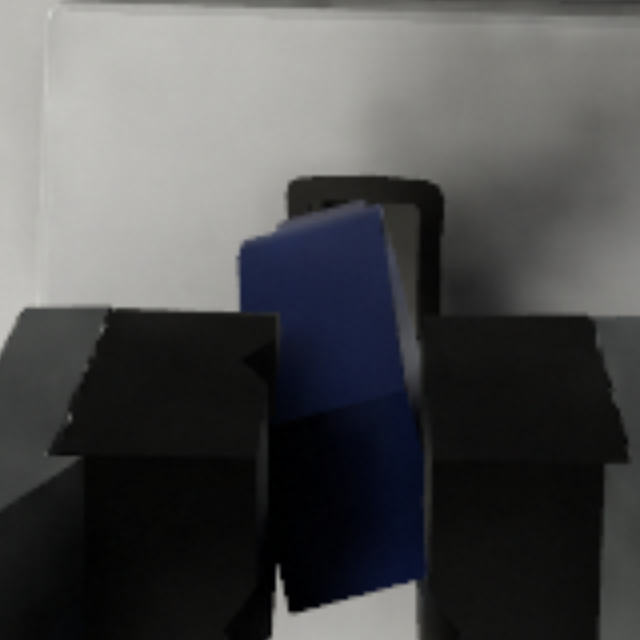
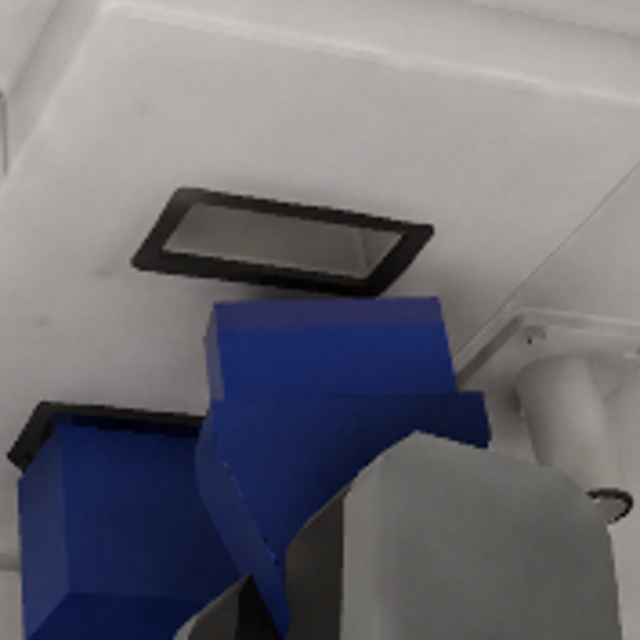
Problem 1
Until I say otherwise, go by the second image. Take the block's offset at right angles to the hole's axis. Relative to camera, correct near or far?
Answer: Near
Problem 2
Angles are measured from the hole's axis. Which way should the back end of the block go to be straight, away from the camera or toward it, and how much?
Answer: Toward the camera, 3.3 degrees.
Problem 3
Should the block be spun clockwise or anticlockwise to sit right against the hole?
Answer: clockwise
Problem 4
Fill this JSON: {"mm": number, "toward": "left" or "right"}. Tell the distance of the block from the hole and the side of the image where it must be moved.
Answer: {"mm": 2, "toward": "left"}
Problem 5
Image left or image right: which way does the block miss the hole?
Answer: Image right
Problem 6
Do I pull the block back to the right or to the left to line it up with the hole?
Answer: left
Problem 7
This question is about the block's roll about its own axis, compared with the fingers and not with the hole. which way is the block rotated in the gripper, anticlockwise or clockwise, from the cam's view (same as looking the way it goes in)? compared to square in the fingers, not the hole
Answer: anticlockwise
